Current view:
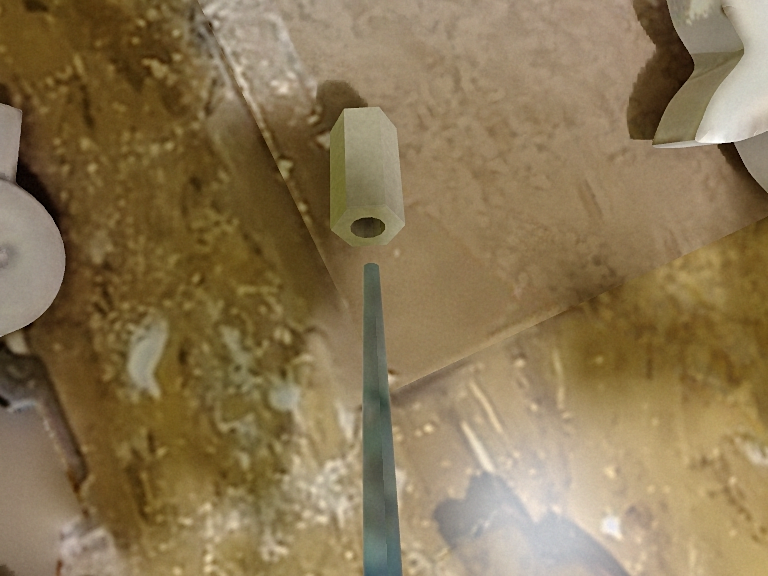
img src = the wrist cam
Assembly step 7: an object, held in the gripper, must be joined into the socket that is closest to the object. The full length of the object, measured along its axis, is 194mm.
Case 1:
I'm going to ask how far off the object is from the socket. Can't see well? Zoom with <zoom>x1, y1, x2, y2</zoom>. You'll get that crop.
<zoom>200, 120, 500, 420</zoom>
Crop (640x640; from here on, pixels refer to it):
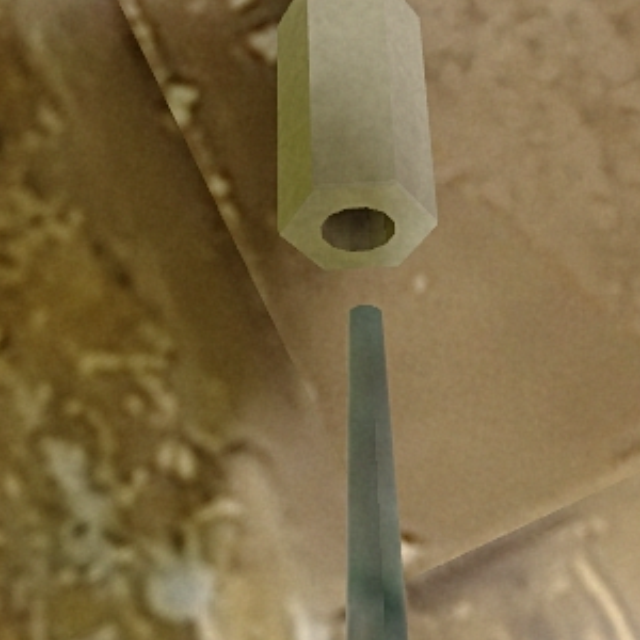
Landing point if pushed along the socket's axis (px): (360, 219)
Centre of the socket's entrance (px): (358, 230)
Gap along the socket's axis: 11.9 mm
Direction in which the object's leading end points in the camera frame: [-0.05, -0.85, 0.52]
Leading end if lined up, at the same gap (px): (362, 324)
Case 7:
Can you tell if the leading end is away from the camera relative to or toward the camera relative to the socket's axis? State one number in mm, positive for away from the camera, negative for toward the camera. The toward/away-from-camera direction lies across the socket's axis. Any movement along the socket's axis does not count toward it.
-2.0
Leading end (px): (364, 314)
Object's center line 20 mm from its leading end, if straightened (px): (373, 499)
